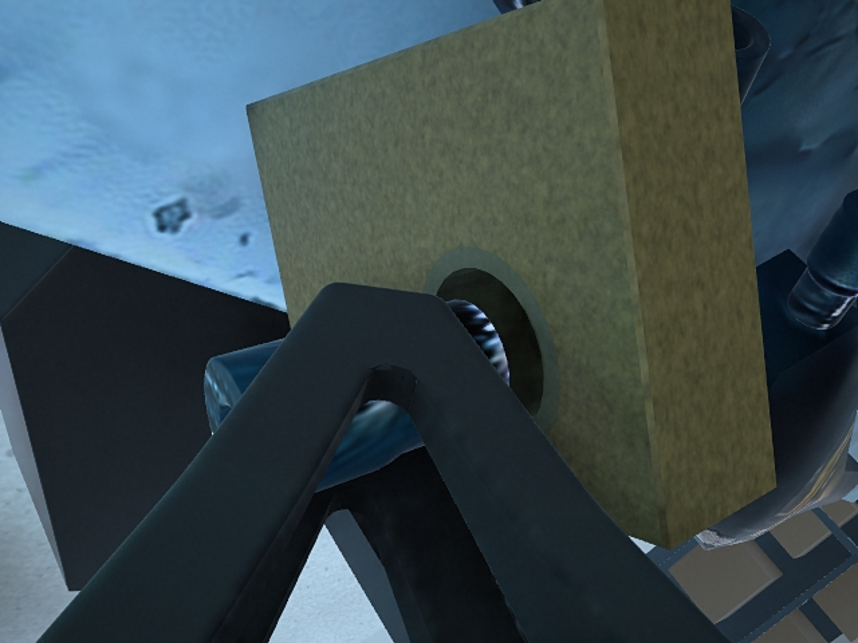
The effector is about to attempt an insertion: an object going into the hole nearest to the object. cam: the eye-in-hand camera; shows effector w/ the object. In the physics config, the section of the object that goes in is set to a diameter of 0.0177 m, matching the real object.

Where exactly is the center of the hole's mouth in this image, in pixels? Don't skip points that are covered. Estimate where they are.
[483, 352]
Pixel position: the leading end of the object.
[472, 360]
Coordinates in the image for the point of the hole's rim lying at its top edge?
[454, 270]
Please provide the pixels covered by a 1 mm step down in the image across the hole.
7.7
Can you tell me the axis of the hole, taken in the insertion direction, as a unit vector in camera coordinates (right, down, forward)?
[0.80, -0.25, 0.54]
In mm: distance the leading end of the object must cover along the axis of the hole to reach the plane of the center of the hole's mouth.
2.0 mm
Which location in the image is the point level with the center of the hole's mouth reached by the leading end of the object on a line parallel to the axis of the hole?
[483, 356]
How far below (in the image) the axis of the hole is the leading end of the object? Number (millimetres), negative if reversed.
0.4
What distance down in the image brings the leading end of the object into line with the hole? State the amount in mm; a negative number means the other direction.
-0.4
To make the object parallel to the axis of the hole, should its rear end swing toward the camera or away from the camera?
toward
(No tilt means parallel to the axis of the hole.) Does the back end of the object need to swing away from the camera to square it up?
No
